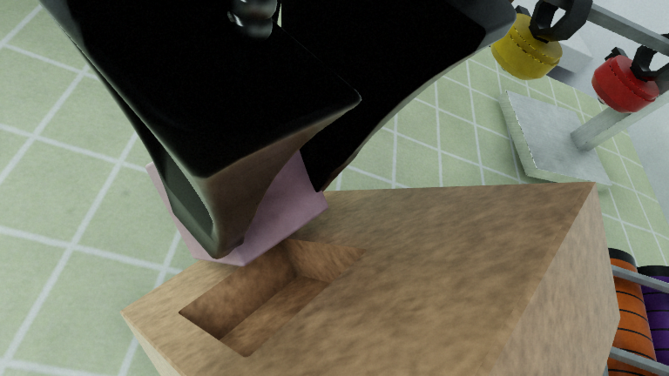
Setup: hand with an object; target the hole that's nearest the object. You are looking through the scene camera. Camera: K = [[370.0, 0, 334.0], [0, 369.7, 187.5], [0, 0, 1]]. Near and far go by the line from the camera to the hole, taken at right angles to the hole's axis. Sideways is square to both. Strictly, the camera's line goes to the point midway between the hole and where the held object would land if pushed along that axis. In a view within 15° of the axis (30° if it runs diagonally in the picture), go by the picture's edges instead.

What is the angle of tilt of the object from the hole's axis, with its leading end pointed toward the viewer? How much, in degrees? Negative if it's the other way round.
3
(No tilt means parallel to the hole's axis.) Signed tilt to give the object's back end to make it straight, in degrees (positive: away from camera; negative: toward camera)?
-3°
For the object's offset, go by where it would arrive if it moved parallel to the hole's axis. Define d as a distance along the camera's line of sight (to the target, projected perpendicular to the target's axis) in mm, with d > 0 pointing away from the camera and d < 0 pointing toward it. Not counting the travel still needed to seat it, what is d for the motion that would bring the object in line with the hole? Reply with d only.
-24.2
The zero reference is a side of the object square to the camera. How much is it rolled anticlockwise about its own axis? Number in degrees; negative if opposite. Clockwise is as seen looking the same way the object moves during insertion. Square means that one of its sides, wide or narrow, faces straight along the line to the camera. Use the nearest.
26
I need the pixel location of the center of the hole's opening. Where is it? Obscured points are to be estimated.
(269, 282)
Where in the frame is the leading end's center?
(260, 234)
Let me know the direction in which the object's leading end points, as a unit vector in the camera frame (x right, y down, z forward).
[0.37, 0.90, 0.22]
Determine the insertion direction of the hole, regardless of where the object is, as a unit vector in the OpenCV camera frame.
[0.36, 0.89, 0.28]
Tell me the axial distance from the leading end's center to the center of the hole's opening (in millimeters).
4.9
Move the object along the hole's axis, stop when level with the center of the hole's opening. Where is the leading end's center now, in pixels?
(266, 247)
